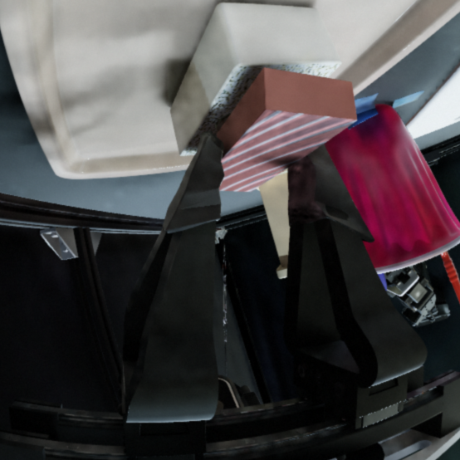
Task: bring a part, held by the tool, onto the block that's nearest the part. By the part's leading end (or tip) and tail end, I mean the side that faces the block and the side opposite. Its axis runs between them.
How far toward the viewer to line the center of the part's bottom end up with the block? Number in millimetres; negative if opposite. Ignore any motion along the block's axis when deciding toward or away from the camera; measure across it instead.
-7.7
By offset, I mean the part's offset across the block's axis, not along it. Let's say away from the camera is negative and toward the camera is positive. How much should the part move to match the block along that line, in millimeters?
-7.7 mm
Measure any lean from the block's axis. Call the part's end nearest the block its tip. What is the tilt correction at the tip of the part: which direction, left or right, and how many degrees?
Left, 12.8°
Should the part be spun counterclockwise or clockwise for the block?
Clockwise
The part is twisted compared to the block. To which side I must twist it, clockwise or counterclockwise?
Clockwise
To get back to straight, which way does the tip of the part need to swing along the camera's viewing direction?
Toward the camera
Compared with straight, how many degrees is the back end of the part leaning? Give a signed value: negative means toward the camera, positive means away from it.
-5.4°
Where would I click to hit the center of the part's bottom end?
(254, 133)
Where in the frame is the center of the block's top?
(248, 119)
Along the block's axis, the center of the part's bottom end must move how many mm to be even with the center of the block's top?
7.9 mm
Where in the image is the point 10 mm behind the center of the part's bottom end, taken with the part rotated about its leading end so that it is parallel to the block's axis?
(263, 162)
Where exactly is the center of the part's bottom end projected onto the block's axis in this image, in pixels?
(254, 140)
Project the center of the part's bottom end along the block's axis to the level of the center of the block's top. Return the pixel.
(248, 112)
